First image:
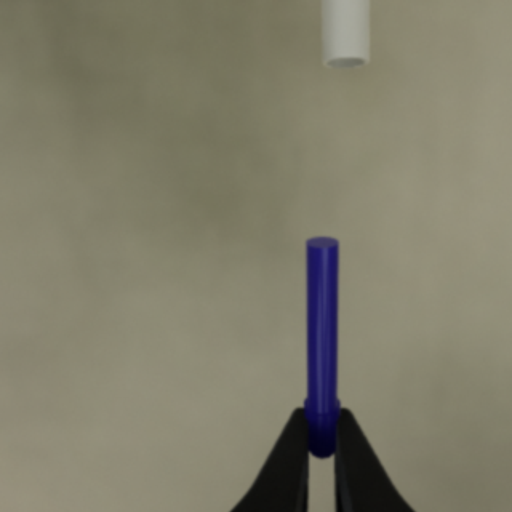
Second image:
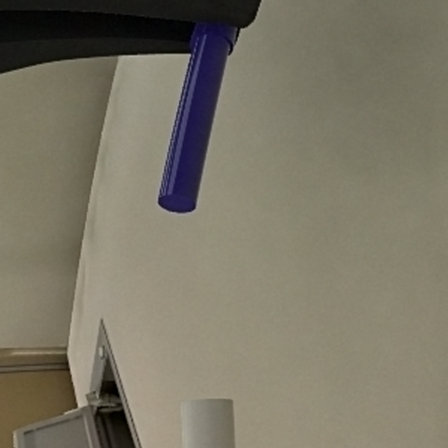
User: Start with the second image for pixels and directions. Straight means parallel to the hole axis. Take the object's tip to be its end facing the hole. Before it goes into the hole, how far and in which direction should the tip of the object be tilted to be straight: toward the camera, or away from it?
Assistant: 4° away from the camera
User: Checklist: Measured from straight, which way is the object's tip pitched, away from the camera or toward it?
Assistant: The tip is pitched 4° toward the camera.
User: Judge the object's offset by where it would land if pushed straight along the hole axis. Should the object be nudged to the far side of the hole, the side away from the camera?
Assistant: Yes
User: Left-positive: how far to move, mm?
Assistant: -3 mm
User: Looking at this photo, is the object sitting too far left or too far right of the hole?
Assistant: It's sitting too far left.
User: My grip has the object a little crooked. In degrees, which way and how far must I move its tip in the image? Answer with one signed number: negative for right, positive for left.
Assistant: -11°
